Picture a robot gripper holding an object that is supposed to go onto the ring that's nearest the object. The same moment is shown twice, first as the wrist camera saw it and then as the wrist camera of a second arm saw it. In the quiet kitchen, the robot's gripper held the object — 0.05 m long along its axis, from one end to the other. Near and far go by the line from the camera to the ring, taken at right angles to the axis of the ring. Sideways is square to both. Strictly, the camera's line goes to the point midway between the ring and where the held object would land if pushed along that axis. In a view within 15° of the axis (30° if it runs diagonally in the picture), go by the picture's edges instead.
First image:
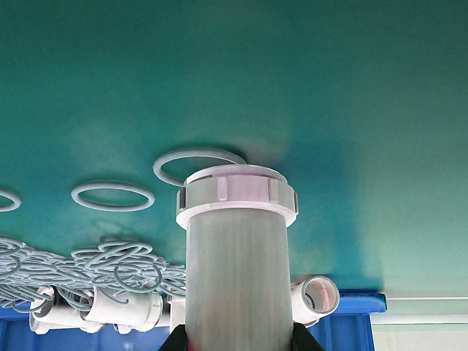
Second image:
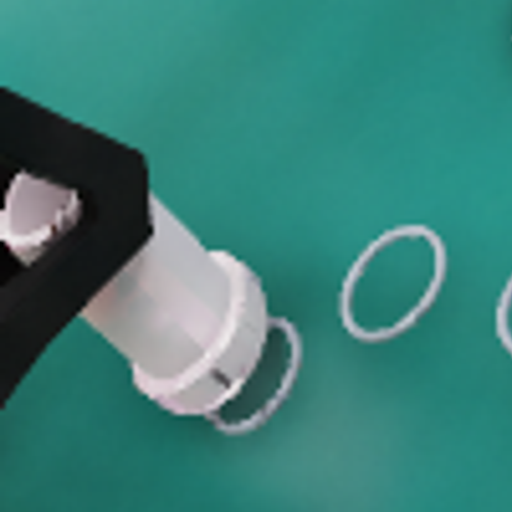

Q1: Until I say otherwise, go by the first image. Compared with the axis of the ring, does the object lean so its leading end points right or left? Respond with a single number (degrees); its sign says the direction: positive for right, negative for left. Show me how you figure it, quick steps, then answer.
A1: Leading end at (235, 183)
30 mm back along its center line: (238, 303)
If it were straight, that would be at (237, 303)
The difference has a component of 1.4 px right
At about 4.28 px/mm, that's 1.4 / 4.28 = 0.3 mm
Its rear end leans asin(0.3 / 30) = 1° that way, so its leading end points left
Final answer: -1
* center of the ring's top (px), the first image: (200, 173)
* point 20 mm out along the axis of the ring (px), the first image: (199, 251)
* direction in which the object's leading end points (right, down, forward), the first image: [-0.02, -0.93, 0.37]
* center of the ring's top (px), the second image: (249, 372)
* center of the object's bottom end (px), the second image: (218, 351)
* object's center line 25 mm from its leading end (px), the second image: (135, 273)
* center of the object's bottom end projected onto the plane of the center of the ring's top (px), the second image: (225, 358)
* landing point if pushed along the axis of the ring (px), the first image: (235, 175)
